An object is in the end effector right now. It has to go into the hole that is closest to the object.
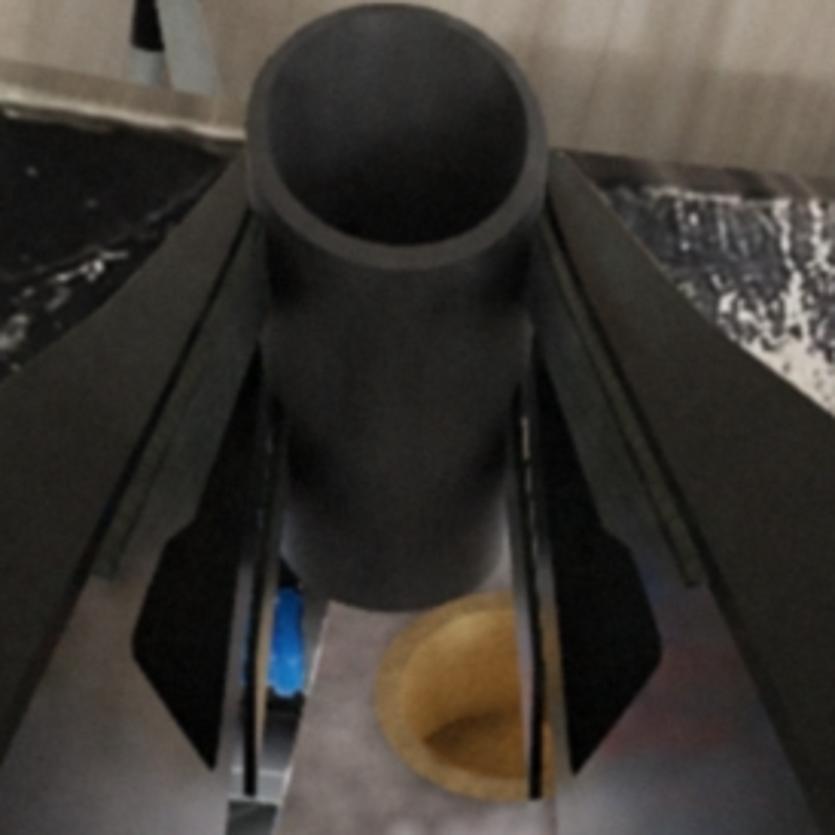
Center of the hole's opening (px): [511, 689]
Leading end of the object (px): [393, 525]
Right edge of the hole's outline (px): [621, 688]
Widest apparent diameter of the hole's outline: 221 px
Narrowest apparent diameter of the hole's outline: 170 px
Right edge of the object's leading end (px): [509, 531]
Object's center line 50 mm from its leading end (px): [396, 152]
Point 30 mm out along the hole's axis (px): [528, 558]
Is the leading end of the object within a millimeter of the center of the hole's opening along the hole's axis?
No
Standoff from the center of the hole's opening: 32.4 mm
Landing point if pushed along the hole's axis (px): [394, 671]
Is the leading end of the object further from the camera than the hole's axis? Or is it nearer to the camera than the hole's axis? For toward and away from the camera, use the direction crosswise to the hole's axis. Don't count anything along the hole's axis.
Further
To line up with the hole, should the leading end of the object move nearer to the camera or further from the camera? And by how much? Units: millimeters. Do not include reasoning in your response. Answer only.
Nearer, 2.5 mm
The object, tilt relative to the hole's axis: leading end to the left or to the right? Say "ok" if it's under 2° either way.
ok
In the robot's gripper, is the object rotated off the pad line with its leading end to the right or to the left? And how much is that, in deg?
0°
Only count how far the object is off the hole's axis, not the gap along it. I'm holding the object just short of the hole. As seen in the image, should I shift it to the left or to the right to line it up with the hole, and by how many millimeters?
To the right, 15.7 mm
